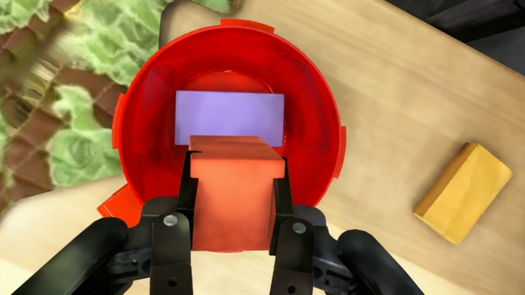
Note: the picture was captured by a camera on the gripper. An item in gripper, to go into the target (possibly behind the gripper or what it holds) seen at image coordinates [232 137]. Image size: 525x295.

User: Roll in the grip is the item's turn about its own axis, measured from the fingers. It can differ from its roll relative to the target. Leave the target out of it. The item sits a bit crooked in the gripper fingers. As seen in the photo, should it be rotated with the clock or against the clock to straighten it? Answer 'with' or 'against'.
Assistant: with
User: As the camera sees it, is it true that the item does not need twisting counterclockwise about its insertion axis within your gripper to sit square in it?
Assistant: Yes
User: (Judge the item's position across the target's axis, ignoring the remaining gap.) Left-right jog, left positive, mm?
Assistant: -7.4 mm
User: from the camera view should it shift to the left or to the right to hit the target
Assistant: to the right
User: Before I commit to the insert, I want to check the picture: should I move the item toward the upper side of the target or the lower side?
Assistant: Move it toward the upper side in the picture.
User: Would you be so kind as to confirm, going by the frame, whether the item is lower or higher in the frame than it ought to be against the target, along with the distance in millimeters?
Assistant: Lower, 14.8 mm
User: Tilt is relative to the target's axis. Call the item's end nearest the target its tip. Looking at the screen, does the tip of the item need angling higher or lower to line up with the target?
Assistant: Lower
